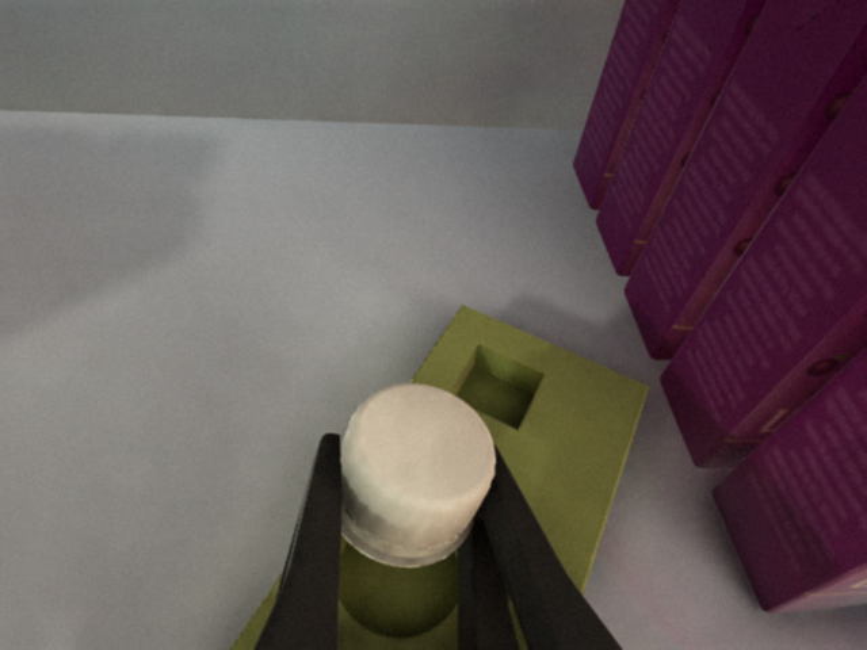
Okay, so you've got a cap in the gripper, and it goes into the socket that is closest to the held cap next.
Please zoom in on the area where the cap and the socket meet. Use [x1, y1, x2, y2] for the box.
[200, 320, 530, 650]
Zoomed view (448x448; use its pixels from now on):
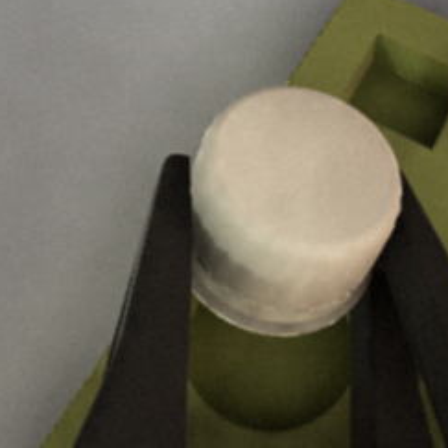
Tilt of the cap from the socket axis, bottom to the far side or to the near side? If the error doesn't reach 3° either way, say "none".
near side
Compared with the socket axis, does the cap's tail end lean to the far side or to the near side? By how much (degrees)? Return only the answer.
far side, 9°
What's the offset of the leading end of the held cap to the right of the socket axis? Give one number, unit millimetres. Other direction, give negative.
-1.8
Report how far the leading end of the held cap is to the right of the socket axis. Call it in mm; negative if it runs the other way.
-1.8
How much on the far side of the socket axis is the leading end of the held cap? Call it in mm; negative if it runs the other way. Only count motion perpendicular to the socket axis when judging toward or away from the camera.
+4.6
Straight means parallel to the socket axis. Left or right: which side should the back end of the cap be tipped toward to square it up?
Left
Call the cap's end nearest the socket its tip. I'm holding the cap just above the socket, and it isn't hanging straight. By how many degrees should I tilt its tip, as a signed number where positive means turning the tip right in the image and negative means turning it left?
10°
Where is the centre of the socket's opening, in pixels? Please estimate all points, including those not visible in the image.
[272, 330]
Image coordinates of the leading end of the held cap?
[273, 236]
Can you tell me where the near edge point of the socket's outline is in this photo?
[260, 430]
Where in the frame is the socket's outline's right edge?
[362, 340]
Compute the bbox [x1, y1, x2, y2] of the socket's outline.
[180, 242, 362, 431]
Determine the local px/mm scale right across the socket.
5.4
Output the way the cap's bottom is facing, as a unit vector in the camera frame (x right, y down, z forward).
[-0.28, 0.72, 0.64]
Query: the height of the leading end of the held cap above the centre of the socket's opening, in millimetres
30.6 mm
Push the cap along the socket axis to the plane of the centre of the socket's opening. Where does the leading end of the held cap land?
[265, 303]
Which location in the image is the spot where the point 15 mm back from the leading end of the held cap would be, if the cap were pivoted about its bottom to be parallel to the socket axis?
[277, 193]
